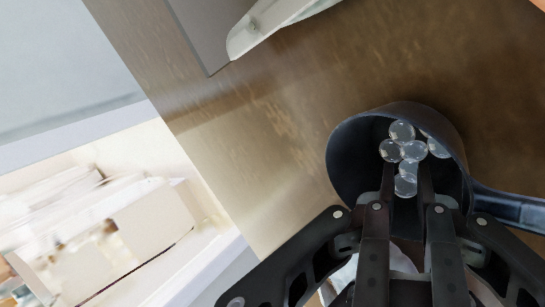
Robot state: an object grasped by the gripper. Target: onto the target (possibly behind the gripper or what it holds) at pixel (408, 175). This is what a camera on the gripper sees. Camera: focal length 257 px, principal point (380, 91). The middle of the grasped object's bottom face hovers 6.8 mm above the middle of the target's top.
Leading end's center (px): (405, 181)
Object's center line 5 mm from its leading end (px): (405, 186)
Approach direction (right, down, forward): [0.42, -0.36, 0.83]
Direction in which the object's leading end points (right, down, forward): [0.08, -0.33, 0.94]
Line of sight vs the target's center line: 44 degrees
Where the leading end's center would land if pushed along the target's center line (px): (408, 175)
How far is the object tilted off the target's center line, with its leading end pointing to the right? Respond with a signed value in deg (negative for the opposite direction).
-18
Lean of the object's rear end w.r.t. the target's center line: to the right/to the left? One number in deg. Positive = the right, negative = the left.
+18
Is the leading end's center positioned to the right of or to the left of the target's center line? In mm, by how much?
0.0 mm
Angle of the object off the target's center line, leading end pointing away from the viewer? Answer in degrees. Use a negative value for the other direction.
+11
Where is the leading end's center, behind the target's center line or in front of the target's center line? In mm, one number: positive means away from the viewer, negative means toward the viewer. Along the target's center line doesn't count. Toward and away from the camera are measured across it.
0.0
